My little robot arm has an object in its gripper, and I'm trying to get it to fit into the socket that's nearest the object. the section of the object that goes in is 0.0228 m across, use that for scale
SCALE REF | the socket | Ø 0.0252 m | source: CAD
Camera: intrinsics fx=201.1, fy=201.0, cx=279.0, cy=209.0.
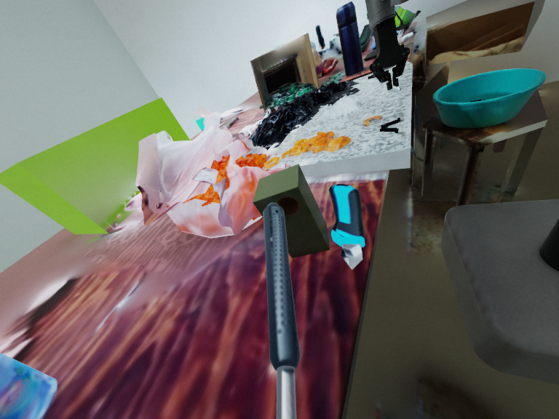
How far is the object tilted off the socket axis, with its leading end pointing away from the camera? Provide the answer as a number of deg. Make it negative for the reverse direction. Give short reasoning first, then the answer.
Leading end at [273, 207]
50 mm back along its center line: [274, 240]
If it were straight, that would be at [267, 242]
The difference has a component of 2.5 px nearer to the camera
At about 0.7 px/mm, that's 2.5 / 0.7 = 3.6 mm
Its rear end leans asin(3.6 / 50) = 4° that way, so its leading end points further from the camera
Answer: +4

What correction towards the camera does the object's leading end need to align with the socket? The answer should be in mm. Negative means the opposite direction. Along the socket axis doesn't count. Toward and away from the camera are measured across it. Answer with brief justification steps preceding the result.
Leading end at [273, 207], socket at [287, 206]
Gap along the axis ≈ 3.4 mm
Pushed straight in, it lands at [273, 205]
Its miss has a component of 1.2 px further from the camera
Scale that way ≈ 0.68 px/mm
Offset = 1.2 / 0.68 = 1.8 mm
Answer: +1.8

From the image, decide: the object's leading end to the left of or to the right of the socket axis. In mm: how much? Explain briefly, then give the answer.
Leading end at [273, 207], socket at [287, 206]
Gap along the axis ≈ 3.4 mm
Pushed straight in, it lands at [273, 205]
Its miss has a component of 14.1 px to the left
Scale that way ≈ 0.89 px/mm
Offset = 14.1 / 0.89 = 15.8 mm
Answer: left, 15.8 mm

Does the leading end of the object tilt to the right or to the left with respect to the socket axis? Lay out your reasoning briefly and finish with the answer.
Leading end at [273, 207]
50 mm back along its center line: [274, 240]
If it were straight, that would be at [267, 242]
The difference has a component of 6.8 px to the right
At about 1.09 px/mm, that's 6.8 / 1.09 = 6.2 mm
Its rear end leans asin(6.2 / 50) = 7° that way, so its leading end points to the left
Answer: left

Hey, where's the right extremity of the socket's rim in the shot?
[298, 207]

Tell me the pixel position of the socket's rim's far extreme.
[286, 214]

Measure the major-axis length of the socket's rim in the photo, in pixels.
23 px

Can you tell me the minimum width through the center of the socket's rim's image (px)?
17 px

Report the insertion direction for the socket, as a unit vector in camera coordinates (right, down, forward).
[0.09, -0.65, 0.75]
